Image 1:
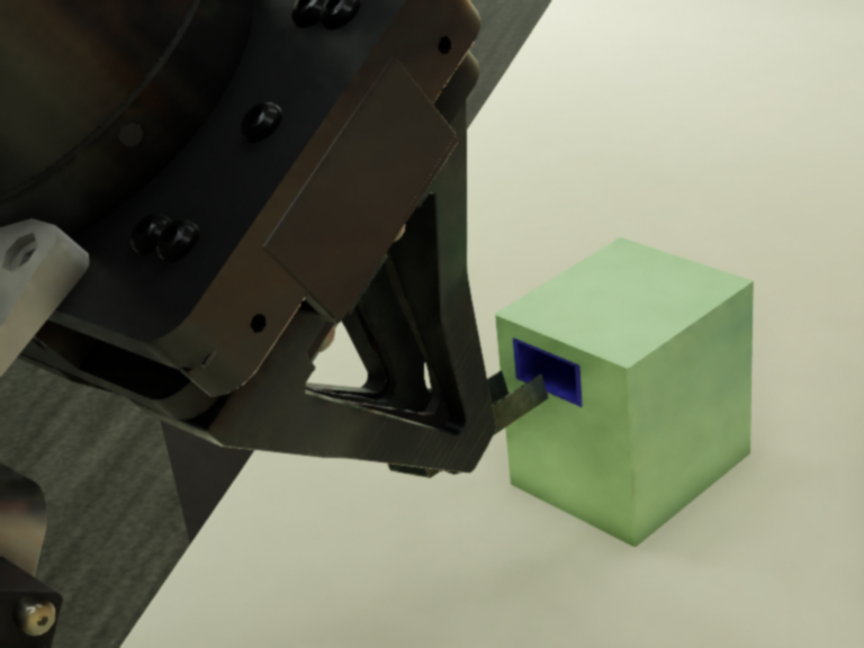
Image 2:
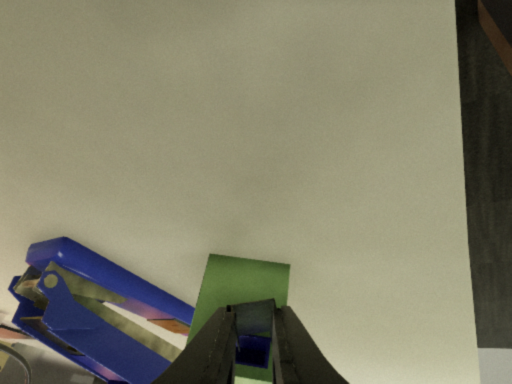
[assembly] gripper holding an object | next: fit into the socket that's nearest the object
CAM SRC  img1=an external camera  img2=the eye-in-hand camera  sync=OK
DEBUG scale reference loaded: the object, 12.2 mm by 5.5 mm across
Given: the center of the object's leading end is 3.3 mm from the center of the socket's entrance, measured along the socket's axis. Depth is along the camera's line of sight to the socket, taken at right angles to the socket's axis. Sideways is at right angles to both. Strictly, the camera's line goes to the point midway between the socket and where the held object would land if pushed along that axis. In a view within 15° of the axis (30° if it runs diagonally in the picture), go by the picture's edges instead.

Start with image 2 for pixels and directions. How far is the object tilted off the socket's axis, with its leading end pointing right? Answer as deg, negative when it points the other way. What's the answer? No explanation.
0.3

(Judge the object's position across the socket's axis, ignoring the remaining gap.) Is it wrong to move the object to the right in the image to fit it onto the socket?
Yes

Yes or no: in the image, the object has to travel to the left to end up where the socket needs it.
Yes

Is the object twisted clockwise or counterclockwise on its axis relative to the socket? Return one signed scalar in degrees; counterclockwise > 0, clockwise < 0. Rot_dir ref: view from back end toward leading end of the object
16.9

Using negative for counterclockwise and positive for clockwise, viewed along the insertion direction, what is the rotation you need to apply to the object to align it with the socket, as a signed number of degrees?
+16.9°

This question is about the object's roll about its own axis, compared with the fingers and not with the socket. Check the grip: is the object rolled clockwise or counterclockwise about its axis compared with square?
Counterclockwise

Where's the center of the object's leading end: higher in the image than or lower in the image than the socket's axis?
Higher

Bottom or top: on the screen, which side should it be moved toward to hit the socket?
bottom
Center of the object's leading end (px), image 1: x=524, y=384
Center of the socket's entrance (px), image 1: x=547, y=372
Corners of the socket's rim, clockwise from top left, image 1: x=517, y=342, x=575, y=366, x=577, y=402, x=520, y=377
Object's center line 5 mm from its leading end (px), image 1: x=507, y=395
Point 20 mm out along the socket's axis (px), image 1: x=479, y=417
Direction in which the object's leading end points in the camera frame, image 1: [0.70, -0.41, 0.58]
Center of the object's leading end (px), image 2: x=255, y=340
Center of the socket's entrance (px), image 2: x=244, y=348
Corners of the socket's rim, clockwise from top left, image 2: x=225, y=332, x=267, y=339, x=264, y=365, x=220, y=358
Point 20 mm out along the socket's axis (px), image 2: x=242, y=334
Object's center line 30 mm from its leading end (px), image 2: x=254, y=315
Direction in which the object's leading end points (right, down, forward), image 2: [0.01, 0.60, 0.80]
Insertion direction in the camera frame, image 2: [0.00, 0.61, 0.79]
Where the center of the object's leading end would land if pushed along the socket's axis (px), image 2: x=255, y=342
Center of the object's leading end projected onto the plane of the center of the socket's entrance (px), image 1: x=535, y=377
